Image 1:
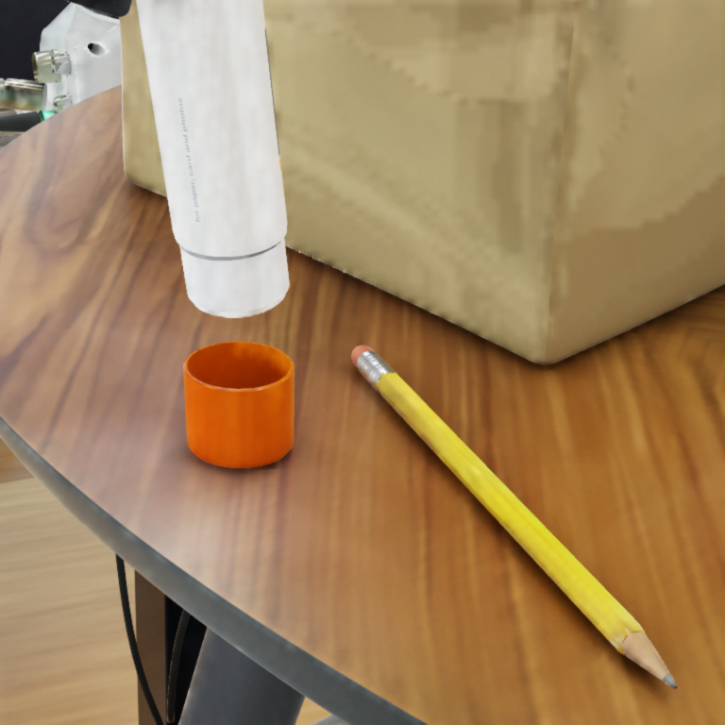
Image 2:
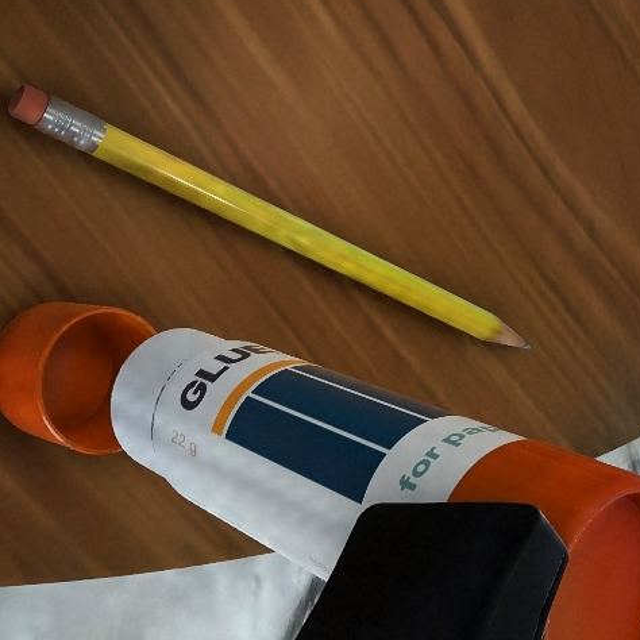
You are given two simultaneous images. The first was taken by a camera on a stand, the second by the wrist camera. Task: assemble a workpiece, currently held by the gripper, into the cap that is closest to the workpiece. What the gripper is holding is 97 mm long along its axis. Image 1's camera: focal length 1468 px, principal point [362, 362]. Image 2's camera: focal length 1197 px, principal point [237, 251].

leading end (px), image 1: [239, 298]
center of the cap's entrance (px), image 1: [238, 365]
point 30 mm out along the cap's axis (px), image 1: [236, 255]
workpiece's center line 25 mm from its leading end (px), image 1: [228, 203]
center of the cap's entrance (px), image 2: [105, 380]
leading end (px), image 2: [168, 395]
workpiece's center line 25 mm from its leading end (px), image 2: [247, 428]
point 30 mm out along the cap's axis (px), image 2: [190, 397]
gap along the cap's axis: 19.6 mm
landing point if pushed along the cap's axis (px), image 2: [114, 384]
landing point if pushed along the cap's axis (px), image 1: [240, 369]

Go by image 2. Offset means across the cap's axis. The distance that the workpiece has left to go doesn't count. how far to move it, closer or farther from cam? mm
closer, 2.0 mm

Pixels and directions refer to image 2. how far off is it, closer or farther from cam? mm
farther, 2.0 mm

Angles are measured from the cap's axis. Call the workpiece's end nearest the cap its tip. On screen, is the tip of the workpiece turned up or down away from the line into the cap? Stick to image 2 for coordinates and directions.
up

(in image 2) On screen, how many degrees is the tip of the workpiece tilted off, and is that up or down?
6°, up

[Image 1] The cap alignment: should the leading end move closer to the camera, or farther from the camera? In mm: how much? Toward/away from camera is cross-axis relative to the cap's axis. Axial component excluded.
2.0 mm farther

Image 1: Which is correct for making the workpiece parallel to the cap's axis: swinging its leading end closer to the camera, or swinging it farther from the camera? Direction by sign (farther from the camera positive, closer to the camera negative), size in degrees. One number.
-3

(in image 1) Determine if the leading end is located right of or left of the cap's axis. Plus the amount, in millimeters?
0.5 mm right
